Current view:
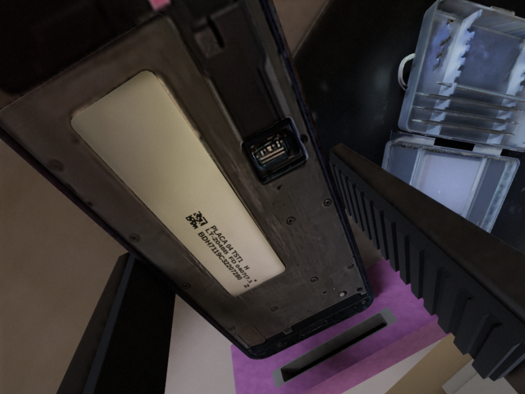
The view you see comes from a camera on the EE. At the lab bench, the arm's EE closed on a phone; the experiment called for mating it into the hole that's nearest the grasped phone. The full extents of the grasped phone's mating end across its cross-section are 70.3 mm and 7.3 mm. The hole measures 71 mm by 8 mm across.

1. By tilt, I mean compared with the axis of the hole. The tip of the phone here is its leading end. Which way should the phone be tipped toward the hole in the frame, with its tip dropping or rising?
rising
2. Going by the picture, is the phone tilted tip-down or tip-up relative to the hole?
tip-down
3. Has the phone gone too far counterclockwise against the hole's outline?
No
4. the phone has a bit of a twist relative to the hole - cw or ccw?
cw
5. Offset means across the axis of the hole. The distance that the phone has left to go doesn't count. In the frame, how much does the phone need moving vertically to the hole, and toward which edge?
1.3 mm, toward the bottom edge
